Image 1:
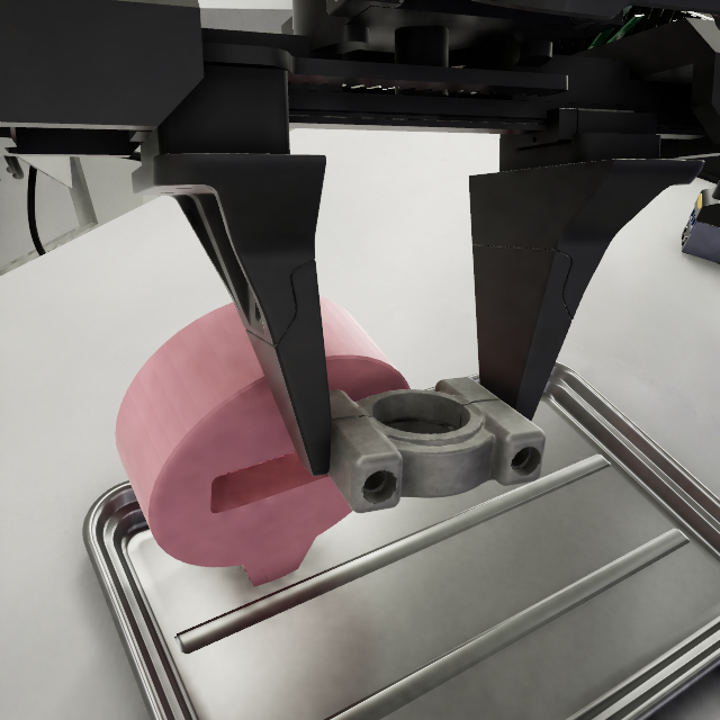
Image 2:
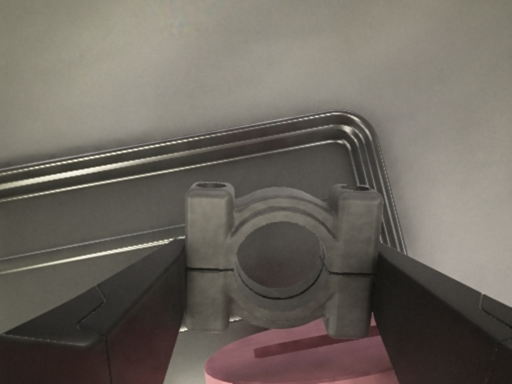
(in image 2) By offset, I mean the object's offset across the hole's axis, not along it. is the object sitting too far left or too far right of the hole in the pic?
too far left

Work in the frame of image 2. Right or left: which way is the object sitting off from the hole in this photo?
left

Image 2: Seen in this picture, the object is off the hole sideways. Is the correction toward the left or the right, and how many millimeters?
Toward the right, 14.0 mm

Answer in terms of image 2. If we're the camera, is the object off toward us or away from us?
toward us

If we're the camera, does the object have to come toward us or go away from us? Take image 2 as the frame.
away from us

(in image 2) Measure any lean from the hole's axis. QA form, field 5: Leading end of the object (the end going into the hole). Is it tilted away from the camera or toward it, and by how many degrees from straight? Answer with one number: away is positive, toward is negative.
20°

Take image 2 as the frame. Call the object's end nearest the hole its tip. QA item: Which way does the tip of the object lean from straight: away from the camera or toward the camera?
The tip leans 20° away from the camera.

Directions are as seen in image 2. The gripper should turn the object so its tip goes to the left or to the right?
So the tip goes to the right.

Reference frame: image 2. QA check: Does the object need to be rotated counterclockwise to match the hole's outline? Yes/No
Yes
